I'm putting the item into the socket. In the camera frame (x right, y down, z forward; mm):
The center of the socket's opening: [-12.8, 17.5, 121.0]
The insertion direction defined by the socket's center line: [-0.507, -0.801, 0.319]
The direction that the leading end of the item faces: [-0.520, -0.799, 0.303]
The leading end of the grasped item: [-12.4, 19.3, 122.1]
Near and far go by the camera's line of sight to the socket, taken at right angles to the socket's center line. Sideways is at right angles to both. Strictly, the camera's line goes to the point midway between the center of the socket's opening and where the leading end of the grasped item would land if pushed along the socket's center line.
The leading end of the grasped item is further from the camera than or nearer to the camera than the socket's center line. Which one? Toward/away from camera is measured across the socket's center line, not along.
Further
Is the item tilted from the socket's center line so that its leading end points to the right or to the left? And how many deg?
1° left
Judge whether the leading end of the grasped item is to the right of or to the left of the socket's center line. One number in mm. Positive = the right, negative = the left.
-0.4
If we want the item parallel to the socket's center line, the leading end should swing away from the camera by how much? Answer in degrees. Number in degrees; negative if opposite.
1
